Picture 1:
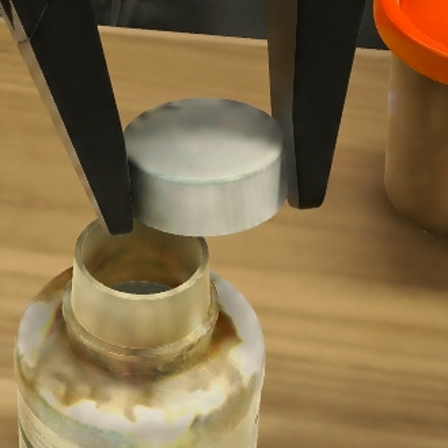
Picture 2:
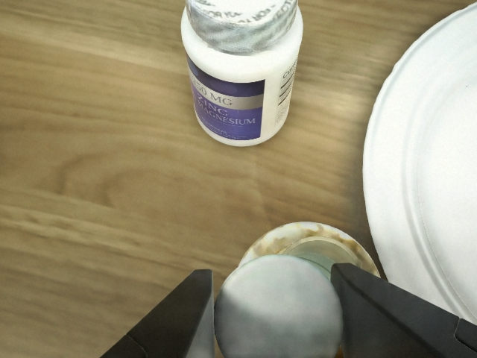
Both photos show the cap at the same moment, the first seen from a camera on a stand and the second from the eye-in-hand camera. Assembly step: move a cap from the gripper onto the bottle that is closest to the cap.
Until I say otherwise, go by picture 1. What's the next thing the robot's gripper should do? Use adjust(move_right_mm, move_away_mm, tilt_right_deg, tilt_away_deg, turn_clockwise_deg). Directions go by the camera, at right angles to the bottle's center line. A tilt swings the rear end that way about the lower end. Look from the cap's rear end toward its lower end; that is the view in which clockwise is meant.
adjust(-9.7, -10.6, 3, -9, 0)
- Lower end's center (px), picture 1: (203, 192)
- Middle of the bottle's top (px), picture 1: (141, 251)
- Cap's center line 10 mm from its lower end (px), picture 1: (202, 140)
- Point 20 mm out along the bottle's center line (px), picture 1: (143, 158)
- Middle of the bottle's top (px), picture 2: (320, 280)
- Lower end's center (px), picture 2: (274, 317)
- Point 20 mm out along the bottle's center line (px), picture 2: (335, 261)
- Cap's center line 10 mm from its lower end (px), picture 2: (278, 320)
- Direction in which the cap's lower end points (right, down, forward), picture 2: [-0.02, 0.21, 0.98]
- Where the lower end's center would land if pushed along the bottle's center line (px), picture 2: (273, 319)
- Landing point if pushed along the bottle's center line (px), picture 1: (202, 209)
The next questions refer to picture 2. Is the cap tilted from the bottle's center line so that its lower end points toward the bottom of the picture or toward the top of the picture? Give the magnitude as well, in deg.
9.6 degrees up
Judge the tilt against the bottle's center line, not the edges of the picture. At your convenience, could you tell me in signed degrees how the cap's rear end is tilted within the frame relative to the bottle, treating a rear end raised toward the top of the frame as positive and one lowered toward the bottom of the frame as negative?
-9.6°
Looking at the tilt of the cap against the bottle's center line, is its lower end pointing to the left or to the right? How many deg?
1.3 degrees left
